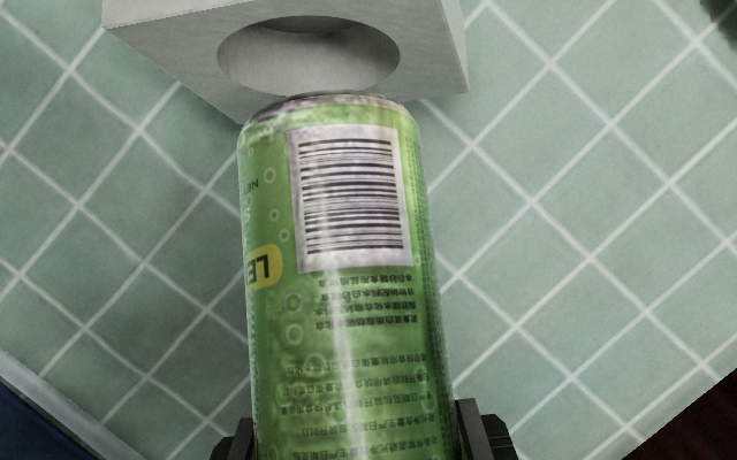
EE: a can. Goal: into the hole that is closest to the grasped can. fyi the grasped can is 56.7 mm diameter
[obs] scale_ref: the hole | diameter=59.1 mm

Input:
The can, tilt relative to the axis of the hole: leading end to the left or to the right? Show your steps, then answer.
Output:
Leading end at [327, 125]
50 mm back along its center line: [342, 281]
If it were straight, that would be at [332, 283]
The difference has a component of 9.5 px to the right
At about 3.35 px/mm, that's 9.5 / 3.35 = 2.8 mm
Its tail end leans asin(2.8 / 50) = 3° that way, so its leading end points to the left
Answer: Left

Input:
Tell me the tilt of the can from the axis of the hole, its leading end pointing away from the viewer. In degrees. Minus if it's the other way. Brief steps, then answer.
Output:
If it were straight, the can would be seen about 70° from end-on
It's seen about 67° from end-on
Its tail end leans 70 - 67 = 3° toward the viewer, so its leading end points away from the viewer
Answer: 3

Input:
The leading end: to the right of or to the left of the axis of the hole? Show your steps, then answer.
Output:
Leading end at [327, 125], hole at [309, 61]
Gap along the axis ≈ 23.1 mm
Pushed straight in, it lands at [325, 57]
Its miss has a component of 15.7 px to the right
Scale that way ≈ 3.1 px/mm
Offset = 15.7 / 3.1 = 5.1 mm
Answer: Right

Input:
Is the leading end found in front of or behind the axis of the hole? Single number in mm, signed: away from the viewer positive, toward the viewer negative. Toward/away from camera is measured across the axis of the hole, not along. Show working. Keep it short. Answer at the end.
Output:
Leading end at [327, 125], hole at [309, 61]
Gap along the axis ≈ 23.1 mm
Pushed straight in, it lands at [325, 57]
Its miss has a component of 4.4 px toward the viewer
Scale that way ≈ 1.38 px/mm
Offset = 4.4 / 1.38 = 3.2 mm
Answer: -3.2
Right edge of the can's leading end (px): [410, 119]
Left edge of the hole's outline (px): [217, 63]
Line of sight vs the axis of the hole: 65°
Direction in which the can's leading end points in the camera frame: [-0.10, -0.97, 0.23]
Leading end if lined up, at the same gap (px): [311, 129]
